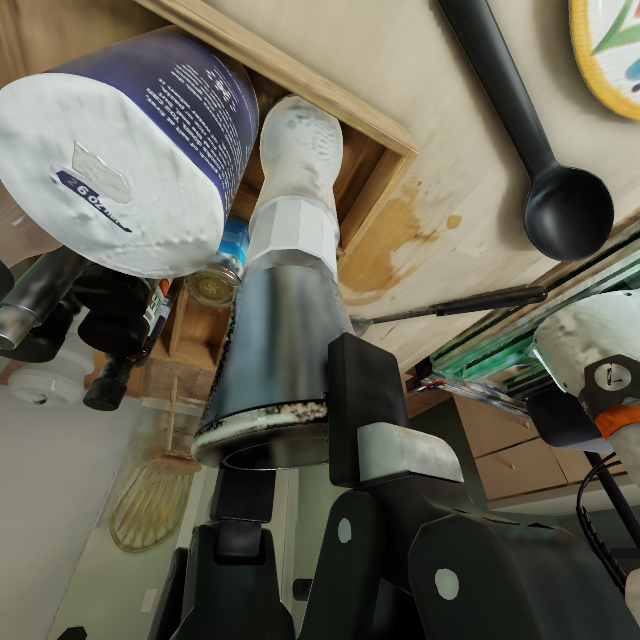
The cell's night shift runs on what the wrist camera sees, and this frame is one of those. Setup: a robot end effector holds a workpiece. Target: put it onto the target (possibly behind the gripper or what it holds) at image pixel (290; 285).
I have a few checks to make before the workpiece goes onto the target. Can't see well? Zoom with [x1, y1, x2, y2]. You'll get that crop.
[110, 170, 440, 500]
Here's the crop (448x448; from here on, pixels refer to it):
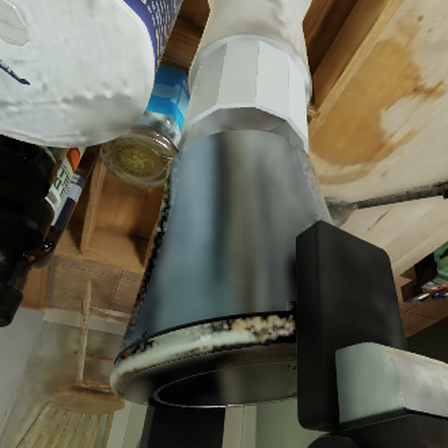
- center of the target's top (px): (245, 156)
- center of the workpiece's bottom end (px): (242, 182)
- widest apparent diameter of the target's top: 129 px
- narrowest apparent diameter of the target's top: 94 px
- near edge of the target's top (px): (249, 102)
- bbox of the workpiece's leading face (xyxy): [165, 129, 314, 221]
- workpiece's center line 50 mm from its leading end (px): (252, 337)
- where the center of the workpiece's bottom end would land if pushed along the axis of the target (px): (243, 170)
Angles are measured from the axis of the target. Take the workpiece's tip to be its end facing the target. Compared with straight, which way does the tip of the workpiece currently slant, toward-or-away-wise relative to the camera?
Toward the camera
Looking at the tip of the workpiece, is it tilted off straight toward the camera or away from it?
Toward
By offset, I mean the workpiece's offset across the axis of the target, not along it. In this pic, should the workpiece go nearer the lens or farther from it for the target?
Nearer
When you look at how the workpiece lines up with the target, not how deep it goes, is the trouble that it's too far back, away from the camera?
Yes
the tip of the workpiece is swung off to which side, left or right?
left
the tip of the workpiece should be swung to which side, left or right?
right
